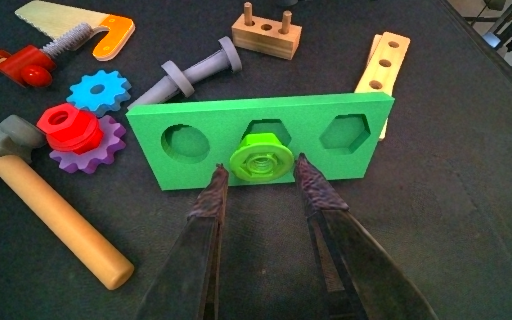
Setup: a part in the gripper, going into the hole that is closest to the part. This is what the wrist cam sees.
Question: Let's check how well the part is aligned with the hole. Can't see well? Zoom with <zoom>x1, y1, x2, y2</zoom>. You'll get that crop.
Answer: <zoom>190, 80, 310, 200</zoom>
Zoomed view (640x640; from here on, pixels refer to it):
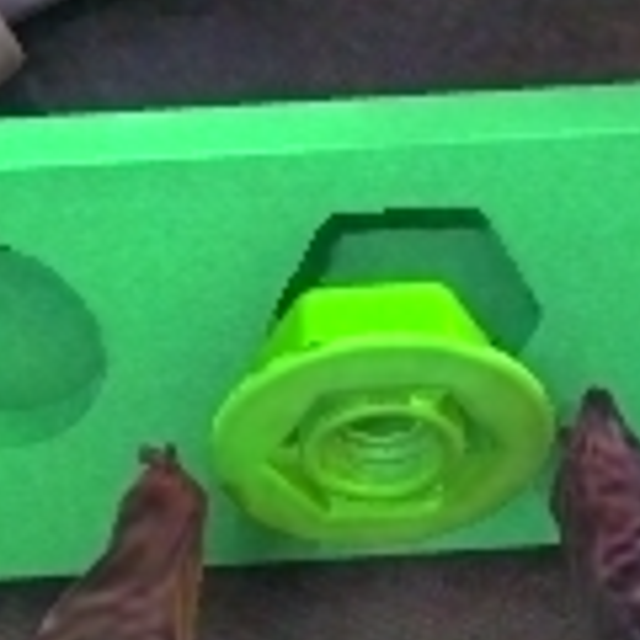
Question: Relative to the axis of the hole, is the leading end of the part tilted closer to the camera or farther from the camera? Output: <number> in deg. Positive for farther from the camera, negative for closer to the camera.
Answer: -14
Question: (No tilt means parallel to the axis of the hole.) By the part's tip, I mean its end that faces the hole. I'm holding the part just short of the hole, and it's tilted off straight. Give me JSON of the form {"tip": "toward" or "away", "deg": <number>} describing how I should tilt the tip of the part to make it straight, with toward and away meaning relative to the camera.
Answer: {"tip": "away", "deg": 14}
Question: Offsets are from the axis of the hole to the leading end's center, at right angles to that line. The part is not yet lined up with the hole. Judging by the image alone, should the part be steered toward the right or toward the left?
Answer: Toward the right
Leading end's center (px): (373, 365)
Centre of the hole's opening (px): (404, 324)
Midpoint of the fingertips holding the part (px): (378, 429)
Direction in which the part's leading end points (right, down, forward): [-0.07, -0.78, 0.62]
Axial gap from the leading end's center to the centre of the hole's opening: 7.6 mm
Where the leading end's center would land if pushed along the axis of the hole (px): (368, 327)
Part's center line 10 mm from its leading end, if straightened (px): (379, 421)
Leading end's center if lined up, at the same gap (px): (410, 362)
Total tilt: 14°
